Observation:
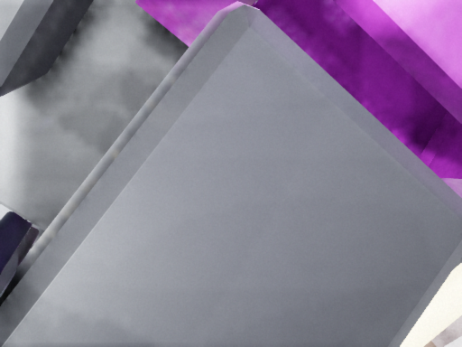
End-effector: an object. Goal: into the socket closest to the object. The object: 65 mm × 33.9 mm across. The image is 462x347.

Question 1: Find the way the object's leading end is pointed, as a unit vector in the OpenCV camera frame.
[0.60, -0.80, 0.07]
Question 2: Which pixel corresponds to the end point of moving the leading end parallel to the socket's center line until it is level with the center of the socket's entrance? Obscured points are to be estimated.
[365, 76]
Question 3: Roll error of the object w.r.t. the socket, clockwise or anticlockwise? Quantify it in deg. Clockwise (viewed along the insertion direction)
anticlockwise, 1°
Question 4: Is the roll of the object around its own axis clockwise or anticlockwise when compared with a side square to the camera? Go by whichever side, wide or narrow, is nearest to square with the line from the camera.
clockwise
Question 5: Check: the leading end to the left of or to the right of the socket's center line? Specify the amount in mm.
left, 3 mm
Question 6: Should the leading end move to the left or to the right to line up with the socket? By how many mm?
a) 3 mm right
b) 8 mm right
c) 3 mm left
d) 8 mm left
a
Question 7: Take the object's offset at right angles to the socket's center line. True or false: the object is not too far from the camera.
True
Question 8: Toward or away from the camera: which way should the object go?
Away from the camera
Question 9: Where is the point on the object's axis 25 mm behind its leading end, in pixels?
[268, 212]
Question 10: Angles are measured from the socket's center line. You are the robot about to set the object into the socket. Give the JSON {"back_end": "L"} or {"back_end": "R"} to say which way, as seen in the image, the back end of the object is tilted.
{"back_end": "L"}
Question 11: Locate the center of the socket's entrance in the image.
[366, 96]
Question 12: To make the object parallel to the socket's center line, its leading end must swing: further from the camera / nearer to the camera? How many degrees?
further, 4°
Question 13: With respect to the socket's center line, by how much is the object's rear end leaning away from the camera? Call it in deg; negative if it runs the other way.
4
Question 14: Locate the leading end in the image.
[339, 115]
